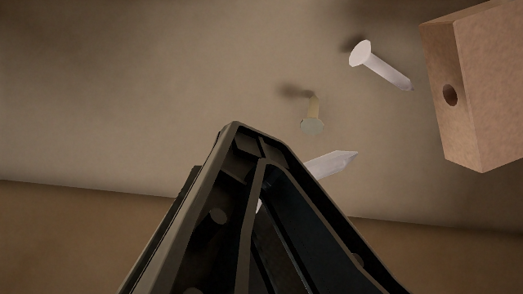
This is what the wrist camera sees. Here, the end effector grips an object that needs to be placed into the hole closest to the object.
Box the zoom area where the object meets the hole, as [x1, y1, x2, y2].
[300, 0, 510, 210]
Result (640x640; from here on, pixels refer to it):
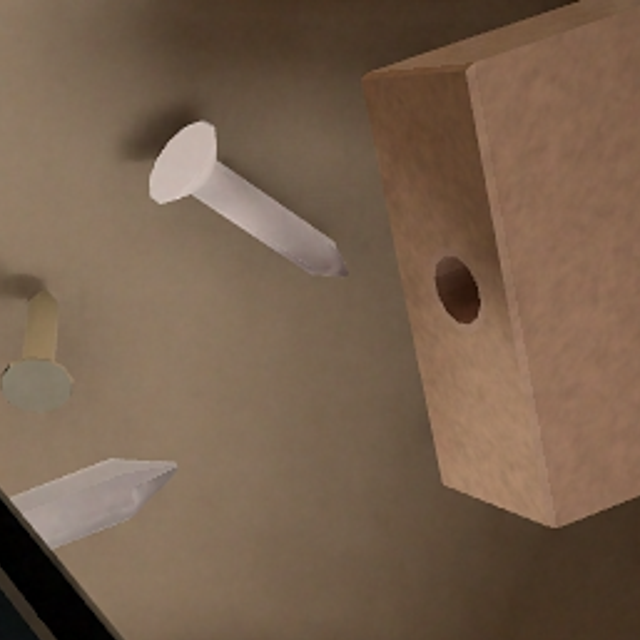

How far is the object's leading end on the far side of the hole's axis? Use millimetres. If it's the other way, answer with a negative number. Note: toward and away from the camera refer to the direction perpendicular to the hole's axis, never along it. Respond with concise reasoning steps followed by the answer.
Leading end at (176, 466), hole at (457, 290)
Gap along the axis ≈ 22.7 mm
Pushed straight in, it lands at (464, 359)
Its miss has a component of 19.1 px further from the camera
Scale that way ≈ 7.79 px/mm
Offset = 19.1 / 7.79 = 2.5 mm
=> 2.5

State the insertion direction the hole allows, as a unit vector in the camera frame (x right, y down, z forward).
[0.93, -0.34, 0.12]

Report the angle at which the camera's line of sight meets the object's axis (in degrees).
72°

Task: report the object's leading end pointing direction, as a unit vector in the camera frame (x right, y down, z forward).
[0.93, -0.35, 0.11]

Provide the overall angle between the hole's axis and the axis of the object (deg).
1°
